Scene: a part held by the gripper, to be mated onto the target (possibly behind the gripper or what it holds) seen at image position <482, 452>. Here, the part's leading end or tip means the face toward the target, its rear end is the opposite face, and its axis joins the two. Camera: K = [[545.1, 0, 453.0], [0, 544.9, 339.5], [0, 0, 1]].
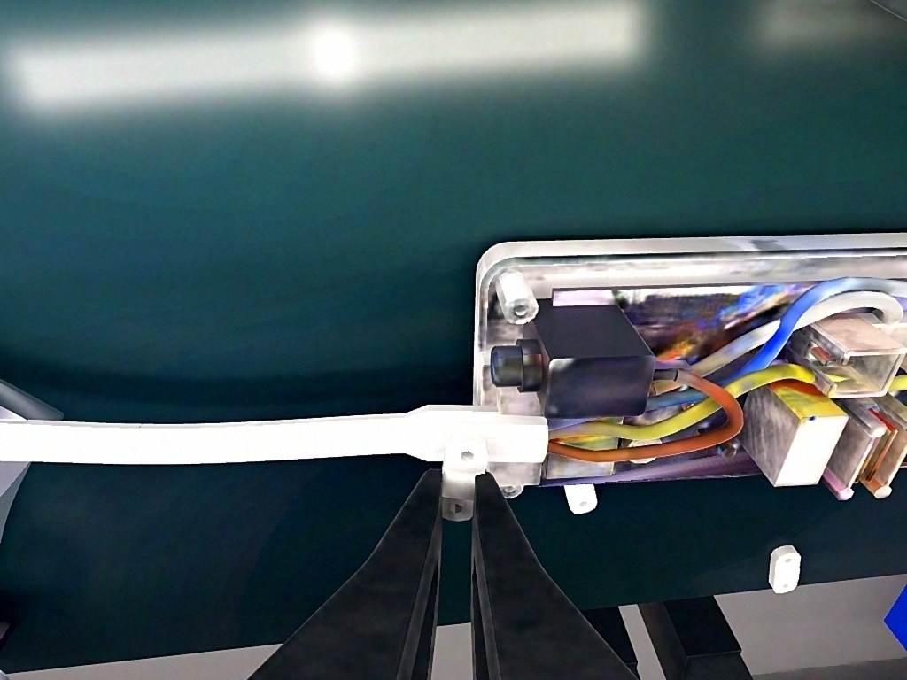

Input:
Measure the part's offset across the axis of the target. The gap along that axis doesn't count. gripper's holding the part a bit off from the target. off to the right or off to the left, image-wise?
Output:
to the left
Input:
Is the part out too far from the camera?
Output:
No
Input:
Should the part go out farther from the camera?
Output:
Yes
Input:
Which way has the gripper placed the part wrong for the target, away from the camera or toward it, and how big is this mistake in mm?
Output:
Toward the camera, 2.5 mm.
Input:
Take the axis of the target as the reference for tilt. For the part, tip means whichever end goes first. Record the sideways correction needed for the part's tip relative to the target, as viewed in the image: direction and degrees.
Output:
Left, 6°
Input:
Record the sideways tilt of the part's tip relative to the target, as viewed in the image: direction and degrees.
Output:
Right, 6°
